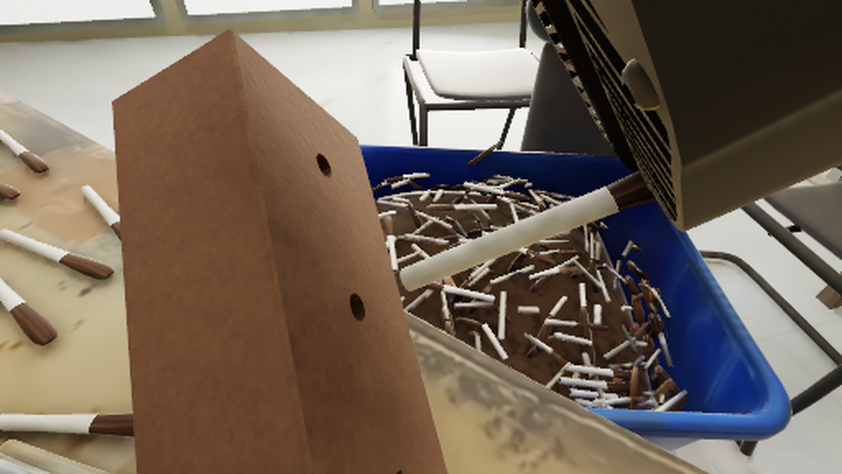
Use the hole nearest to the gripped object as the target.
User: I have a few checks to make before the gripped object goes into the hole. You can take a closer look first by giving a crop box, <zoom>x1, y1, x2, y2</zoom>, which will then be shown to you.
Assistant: <zoom>310, 110, 590, 390</zoom>
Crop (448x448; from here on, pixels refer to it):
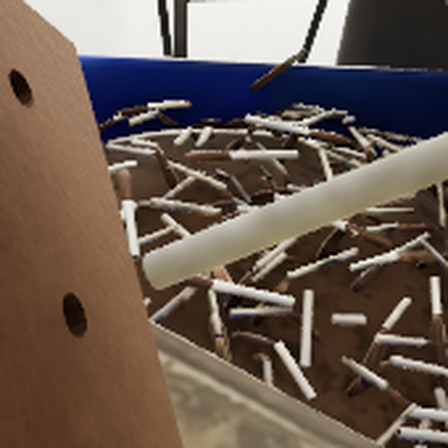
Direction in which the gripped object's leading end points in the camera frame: [-0.88, 0.37, 0.28]
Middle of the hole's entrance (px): (74, 315)
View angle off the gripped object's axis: 69°
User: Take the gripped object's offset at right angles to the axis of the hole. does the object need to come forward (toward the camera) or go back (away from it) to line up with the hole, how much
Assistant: back, 1 mm
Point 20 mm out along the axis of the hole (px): (216, 264)
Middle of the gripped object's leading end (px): (151, 272)
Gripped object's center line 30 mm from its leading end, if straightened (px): (392, 184)
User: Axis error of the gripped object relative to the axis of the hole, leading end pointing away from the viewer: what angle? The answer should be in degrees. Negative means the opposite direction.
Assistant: 2
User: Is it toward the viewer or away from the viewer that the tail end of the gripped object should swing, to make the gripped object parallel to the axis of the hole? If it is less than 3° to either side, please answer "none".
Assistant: none
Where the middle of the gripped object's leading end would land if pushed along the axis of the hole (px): (65, 303)
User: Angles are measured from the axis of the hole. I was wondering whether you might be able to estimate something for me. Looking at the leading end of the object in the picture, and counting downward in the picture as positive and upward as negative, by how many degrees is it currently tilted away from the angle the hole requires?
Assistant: +2°
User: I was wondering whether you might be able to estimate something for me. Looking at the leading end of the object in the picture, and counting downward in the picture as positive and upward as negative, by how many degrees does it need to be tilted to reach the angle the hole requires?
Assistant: -2°
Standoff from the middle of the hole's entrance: 12 mm
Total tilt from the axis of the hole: 2°
